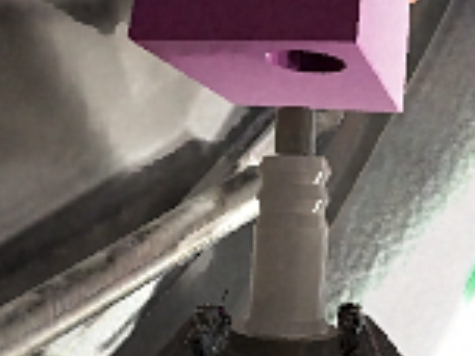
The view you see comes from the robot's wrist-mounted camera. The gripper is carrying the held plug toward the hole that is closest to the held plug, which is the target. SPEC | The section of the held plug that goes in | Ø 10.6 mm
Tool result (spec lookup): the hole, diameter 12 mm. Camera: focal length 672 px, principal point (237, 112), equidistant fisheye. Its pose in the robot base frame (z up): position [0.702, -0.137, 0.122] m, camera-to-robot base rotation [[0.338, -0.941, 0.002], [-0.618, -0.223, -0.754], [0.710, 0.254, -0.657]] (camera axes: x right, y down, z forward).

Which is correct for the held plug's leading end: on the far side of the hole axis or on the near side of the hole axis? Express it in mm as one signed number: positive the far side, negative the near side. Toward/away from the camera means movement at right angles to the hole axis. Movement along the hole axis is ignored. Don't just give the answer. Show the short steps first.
Leading end at (296, 107), hole at (306, 62)
Gap along the axis ≈ 7.4 mm
Pushed straight in, it lands at (301, 58)
Its miss has a component of 2.9 px to the near side
Scale that way ≈ 1.82 px/mm
Offset = 2.9 / 1.82 = 1.6 mm
Final answer: -1.6
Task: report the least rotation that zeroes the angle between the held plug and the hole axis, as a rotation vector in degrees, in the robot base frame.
[-2, 0, -7]
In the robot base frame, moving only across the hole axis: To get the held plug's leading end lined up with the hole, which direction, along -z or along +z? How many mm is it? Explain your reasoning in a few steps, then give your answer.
Move right ≈ 0.7 mm, along [0.23, -0.57, 0.79]
Move to the far side ≈ 1.6 mm, along [-0.16, -0.82, -0.55]
z: 0.7 × 0.79 + 1.6 × -0.55 = -0.3 mm
Final answer: -z, 0.3 mm
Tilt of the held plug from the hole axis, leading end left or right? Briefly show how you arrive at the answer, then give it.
Leading end at (296, 107)
30 mm back along its center line: (286, 315)
If it were straight, that would be at (270, 316)
The difference has a component of 15.8 px right
At about 7.04 px/mm, that's 15.8 / 7.04 = 2.2 mm
Its rear end leans asin(2.2 / 30) = 4° that way, so its leading end points left
Final answer: Left
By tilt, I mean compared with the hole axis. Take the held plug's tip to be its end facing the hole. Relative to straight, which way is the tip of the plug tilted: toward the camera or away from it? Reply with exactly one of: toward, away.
toward
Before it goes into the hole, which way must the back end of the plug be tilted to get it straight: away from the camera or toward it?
The back end must be tilted 5° toward the camera.
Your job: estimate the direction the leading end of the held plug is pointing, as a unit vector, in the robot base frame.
[0.95, 0.12, -0.28]
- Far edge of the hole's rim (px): (305, 72)
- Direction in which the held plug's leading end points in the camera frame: [0.05, -0.99, 0.10]
